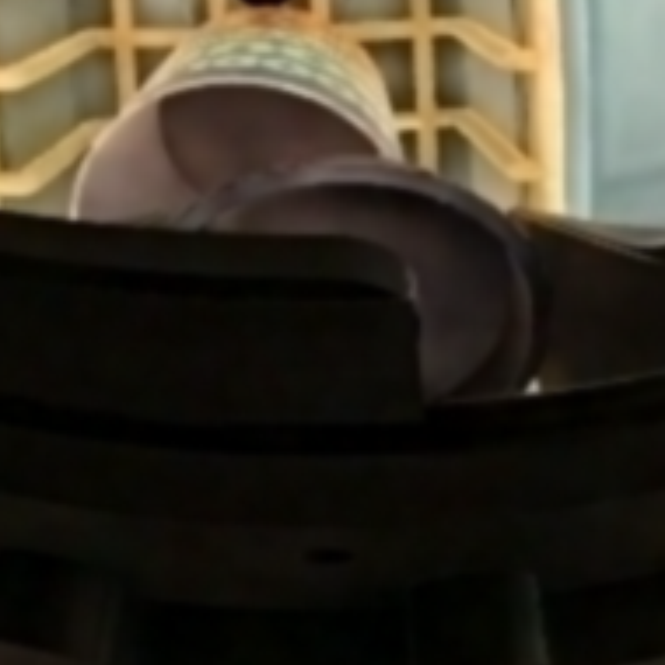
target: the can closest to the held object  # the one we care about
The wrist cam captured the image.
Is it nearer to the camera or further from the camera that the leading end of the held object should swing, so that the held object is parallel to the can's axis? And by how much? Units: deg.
5.3° further
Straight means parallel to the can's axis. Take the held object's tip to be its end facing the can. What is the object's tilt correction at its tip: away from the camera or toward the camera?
The tip needs 5.3° away from the camera.
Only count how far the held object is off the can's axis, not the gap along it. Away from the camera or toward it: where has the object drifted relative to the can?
Away from it
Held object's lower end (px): (340, 302)
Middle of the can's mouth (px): (242, 236)
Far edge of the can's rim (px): (233, 369)
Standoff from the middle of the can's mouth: 10.4 mm
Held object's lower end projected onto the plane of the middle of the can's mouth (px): (339, 276)
